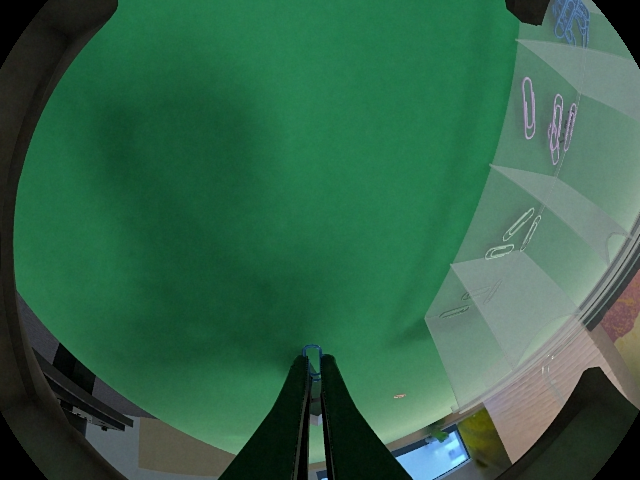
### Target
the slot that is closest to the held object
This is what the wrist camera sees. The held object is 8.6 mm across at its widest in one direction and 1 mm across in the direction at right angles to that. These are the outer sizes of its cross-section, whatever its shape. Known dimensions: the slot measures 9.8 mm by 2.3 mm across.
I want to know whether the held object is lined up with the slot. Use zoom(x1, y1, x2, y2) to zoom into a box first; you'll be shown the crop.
zoom(260, 320, 360, 420)
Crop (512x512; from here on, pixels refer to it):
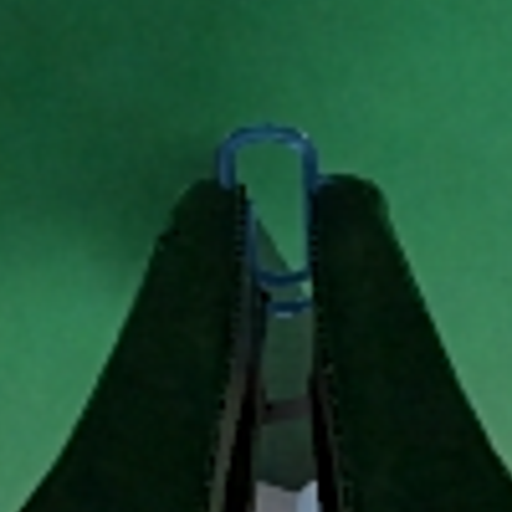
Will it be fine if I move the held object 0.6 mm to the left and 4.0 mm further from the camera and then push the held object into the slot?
Not yet. That move goes the wrong way. Tilt the held object's tail end 8.2 degrees nearer to the camera, pivoting on its leading end. Turn it 12.4 degrees anticlockwise, as seen from its tail end. Move the held object 0.6 mm to the left and 4.0 mm nearer to the camera. Then guide it straight in.
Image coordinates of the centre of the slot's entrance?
[278, 411]
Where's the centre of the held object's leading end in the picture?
[283, 311]
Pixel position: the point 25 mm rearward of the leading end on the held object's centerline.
[276, 153]
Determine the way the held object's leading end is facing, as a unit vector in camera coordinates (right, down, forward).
[0.01, 0.87, 0.49]
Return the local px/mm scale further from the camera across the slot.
9.1
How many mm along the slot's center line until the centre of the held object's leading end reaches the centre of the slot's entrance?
19.5 mm
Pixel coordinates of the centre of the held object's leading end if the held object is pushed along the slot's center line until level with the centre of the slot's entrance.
[283, 374]
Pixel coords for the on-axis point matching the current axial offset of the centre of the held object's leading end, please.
[277, 353]
